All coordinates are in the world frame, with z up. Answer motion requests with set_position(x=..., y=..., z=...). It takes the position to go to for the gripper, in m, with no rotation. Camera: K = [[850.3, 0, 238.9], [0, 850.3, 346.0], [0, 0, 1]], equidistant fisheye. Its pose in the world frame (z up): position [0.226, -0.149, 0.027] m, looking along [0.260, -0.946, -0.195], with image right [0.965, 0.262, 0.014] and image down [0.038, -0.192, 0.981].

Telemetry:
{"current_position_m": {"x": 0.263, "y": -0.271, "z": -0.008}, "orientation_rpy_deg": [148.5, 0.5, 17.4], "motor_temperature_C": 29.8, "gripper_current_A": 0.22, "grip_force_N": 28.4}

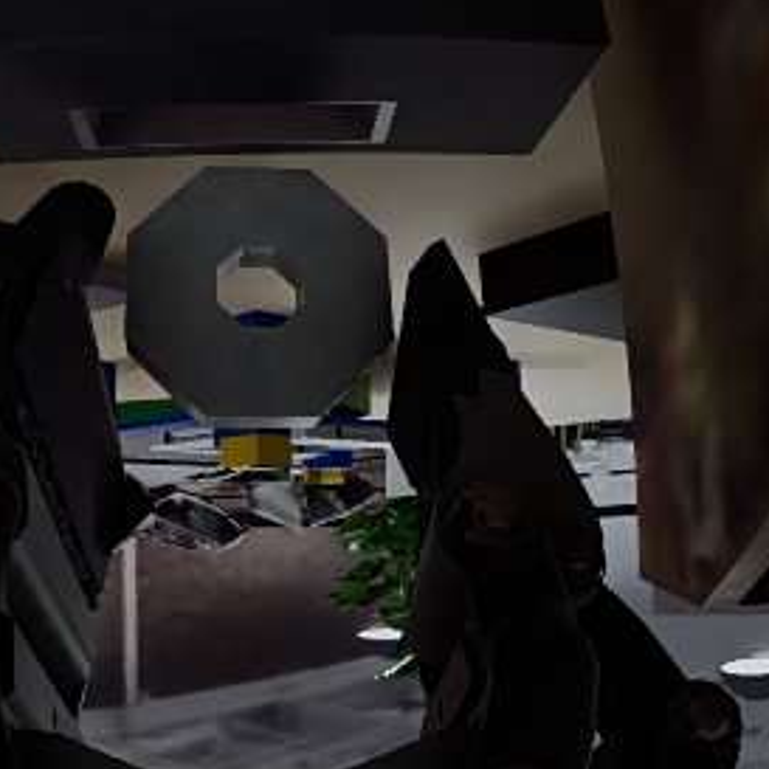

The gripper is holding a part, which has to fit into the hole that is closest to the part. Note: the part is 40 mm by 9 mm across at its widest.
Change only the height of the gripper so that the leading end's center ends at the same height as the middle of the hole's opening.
set_position(x=0.263, y=-0.271, z=-0.013)
